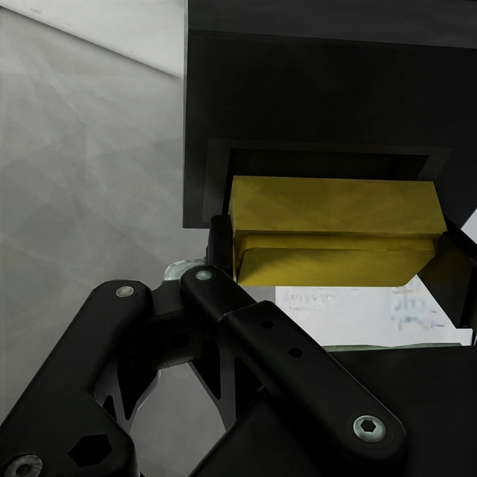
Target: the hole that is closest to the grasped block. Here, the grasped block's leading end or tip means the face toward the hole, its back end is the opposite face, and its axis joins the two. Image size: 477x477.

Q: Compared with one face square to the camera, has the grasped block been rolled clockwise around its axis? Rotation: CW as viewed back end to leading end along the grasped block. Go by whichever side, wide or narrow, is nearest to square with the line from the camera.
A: Yes

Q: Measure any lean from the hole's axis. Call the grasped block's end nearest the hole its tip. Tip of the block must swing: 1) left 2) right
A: 1

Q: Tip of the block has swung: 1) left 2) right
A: 2

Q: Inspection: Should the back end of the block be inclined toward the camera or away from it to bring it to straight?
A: The back end should be inclined 6° toward the camera.

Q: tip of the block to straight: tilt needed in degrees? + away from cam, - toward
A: +6°

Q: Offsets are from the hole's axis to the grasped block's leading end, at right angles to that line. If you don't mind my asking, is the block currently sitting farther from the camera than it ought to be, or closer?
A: farther

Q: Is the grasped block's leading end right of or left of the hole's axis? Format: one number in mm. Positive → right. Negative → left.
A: -0.5

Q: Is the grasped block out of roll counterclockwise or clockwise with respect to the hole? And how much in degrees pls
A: Counterclockwise, 1°

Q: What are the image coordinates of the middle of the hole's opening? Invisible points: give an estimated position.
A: (320,187)

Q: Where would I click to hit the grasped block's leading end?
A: (322,206)

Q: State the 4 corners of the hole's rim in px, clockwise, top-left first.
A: (230,148), (430,155), (392,219), (221,216)

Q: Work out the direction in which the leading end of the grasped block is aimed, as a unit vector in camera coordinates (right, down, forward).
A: [-0.04, -0.87, 0.49]

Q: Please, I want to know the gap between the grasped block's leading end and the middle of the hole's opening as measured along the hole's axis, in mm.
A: 6.5 mm

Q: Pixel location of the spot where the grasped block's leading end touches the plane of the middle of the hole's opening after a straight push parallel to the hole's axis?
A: (319,192)

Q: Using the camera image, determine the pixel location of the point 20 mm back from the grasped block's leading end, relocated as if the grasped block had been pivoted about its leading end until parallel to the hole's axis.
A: (333,255)

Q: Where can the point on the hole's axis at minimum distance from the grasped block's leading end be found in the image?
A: (323,202)
